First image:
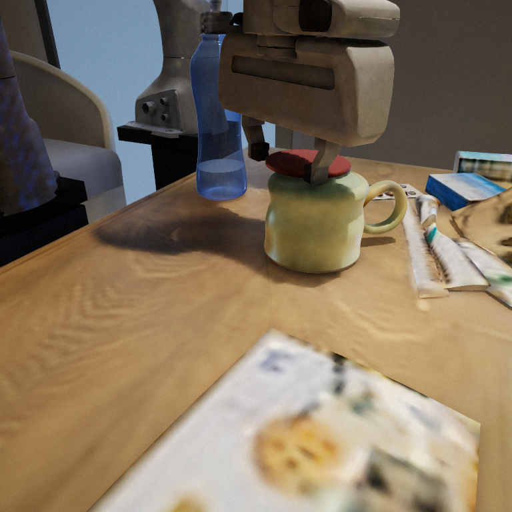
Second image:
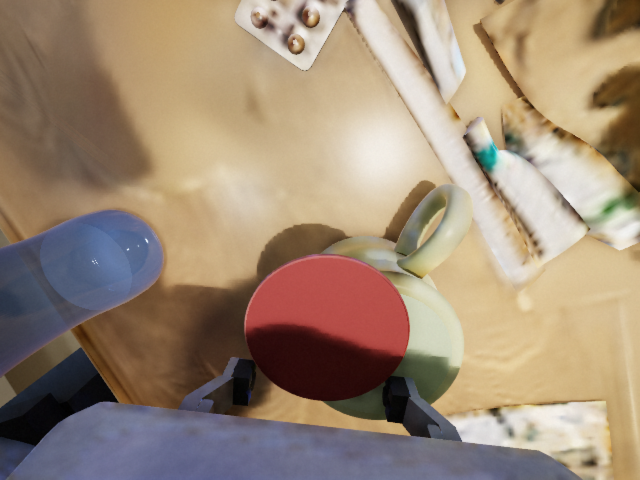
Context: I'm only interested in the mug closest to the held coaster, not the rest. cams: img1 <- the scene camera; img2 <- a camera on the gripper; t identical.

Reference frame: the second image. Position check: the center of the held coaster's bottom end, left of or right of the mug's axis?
Left

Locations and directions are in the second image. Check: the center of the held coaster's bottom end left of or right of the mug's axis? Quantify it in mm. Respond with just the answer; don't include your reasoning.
Left, 27.8 mm

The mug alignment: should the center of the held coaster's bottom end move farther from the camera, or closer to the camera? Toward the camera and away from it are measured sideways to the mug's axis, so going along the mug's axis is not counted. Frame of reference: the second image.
Farther
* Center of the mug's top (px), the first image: [318, 178]
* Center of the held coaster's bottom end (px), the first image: [307, 164]
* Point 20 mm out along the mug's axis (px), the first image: [319, 158]
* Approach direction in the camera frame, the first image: [-0.01, 0.87, 0.49]
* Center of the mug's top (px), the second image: [378, 356]
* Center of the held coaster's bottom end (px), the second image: [326, 330]
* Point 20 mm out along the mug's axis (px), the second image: [384, 382]
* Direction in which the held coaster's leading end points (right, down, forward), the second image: [0.03, -0.27, 0.96]
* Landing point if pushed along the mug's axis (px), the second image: [326, 326]
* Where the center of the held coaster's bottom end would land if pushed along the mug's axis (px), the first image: [307, 167]

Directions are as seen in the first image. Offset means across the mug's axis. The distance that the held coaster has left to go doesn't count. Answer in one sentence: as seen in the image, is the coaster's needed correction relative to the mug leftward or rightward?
Its needed correction is rightward.

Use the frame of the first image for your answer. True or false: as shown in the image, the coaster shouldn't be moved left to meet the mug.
True
